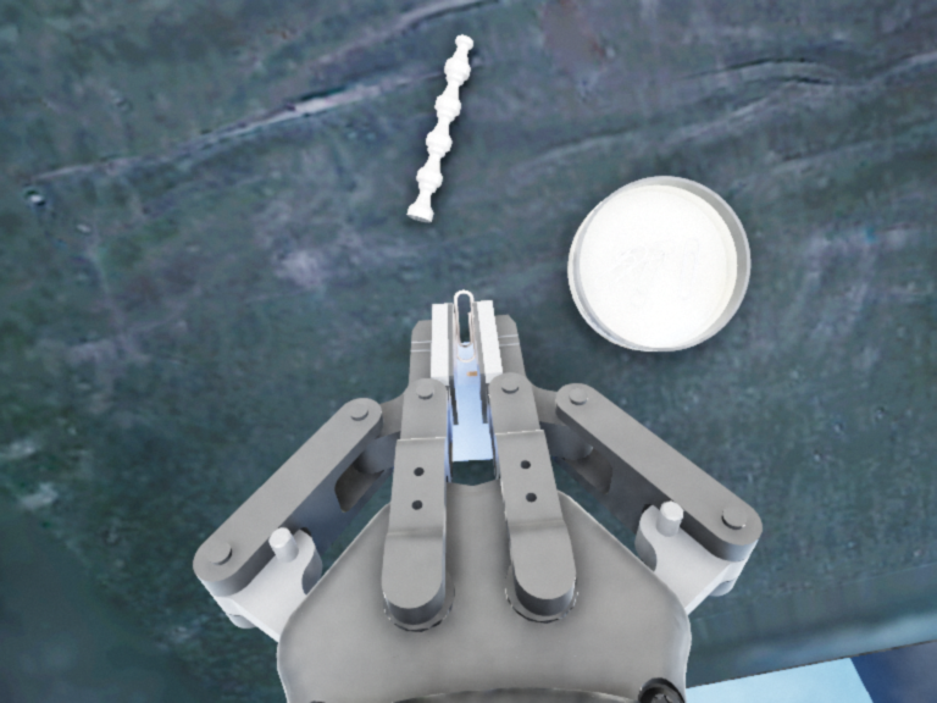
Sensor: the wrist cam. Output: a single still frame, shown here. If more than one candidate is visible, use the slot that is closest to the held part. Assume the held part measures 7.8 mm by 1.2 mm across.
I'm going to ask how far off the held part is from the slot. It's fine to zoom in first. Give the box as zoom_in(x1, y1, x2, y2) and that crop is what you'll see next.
zoom_in(390, 280, 540, 430)
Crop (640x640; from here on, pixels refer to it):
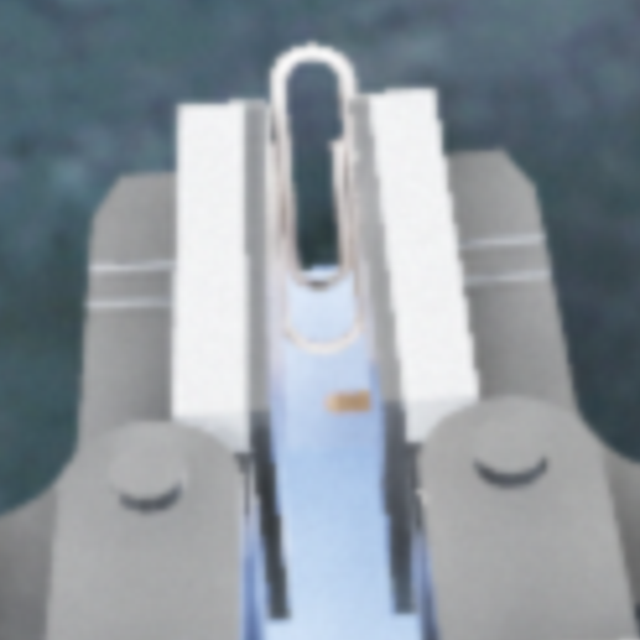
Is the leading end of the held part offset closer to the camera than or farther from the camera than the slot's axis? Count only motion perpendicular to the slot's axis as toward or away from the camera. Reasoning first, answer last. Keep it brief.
Leading end at (326, 354), slot at (384, 400)
Gap along the axis ≈ 7.4 mm
Pushed straight in, it lands at (329, 427)
Its miss has a component of 24.3 px closer to the camera
Scale that way ≈ 6.32 px/mm
Offset = 24.3 / 6.32 = 3.8 mm
So: Closer
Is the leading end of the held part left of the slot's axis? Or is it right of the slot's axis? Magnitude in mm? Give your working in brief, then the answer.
Leading end at (326, 354), slot at (384, 400)
Gap along the axis ≈ 7.4 mm
Pushed straight in, it lands at (329, 427)
Its miss has a component of 56.0 px left
Scale that way ≈ 11.54 px/mm
Offset = 56.0 / 11.54 = 4.9 mm
So: Left, 4.9 mm
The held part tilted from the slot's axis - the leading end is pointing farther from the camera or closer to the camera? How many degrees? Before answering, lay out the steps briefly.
Leading end at (326, 354)
20 mm back along its center line: (310, 141)
If it were straight, that would be at (315, 142)
The difference has a component of 1.9 px farther from the camera
At about 5.64 px/mm, that's 1.9 / 5.64 = 0.3 mm
Its rear end leans asin(0.3 / 20) = 1° that way, so its leading end points closer to the camera
So: Closer, 1°
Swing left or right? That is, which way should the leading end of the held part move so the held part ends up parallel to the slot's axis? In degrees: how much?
Left, 1°
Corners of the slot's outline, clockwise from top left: (327, 393), (439, 387), (442, 407), (329, 413)
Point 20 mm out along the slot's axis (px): (376, 198)
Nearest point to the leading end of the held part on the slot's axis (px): (381, 327)
